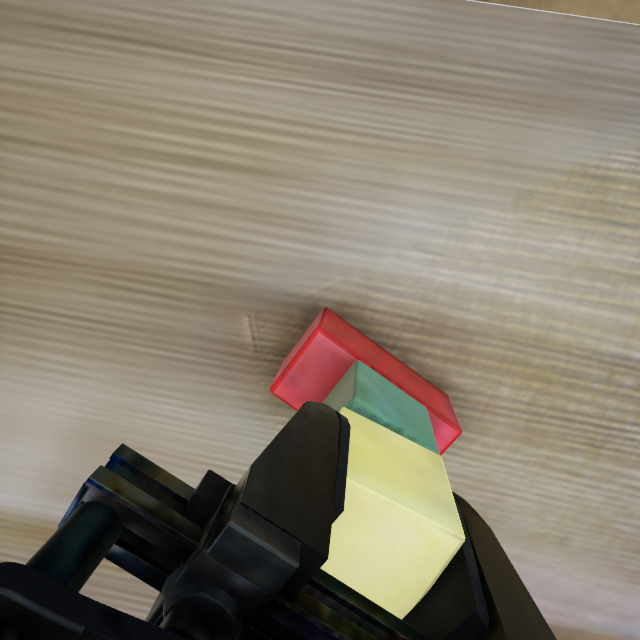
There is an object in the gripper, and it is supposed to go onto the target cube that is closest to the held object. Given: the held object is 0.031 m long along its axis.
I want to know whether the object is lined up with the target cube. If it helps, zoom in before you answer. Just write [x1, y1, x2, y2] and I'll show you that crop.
[230, 330, 500, 600]
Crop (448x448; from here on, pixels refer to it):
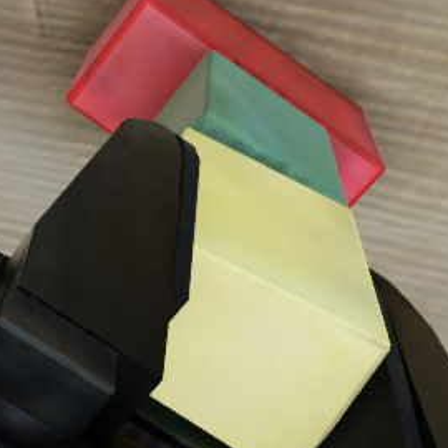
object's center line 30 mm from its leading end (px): (226, 378)
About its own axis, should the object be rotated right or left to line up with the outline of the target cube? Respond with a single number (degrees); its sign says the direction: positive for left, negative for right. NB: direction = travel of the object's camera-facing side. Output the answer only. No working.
-9
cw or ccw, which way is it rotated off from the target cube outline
ccw
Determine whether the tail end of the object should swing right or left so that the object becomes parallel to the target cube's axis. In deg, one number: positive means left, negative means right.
0
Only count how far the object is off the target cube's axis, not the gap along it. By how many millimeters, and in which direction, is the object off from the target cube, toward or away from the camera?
0.8 mm toward the camera
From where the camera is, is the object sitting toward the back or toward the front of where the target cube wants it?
front
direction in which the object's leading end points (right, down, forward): [0.09, -0.25, 0.96]
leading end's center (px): (225, 238)
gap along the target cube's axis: 5.2 mm
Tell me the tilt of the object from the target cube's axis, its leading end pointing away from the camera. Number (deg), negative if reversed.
0
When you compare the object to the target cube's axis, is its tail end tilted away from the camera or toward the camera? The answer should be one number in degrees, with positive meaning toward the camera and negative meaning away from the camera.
0
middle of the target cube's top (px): (225, 224)
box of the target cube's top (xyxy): [103, 109, 353, 330]
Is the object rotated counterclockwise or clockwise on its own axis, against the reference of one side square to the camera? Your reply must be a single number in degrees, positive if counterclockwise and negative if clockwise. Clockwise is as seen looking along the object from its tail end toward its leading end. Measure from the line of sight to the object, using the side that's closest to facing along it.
-28
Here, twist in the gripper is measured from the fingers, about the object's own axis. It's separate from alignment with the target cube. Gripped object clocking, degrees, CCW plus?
+7°
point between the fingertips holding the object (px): (228, 265)
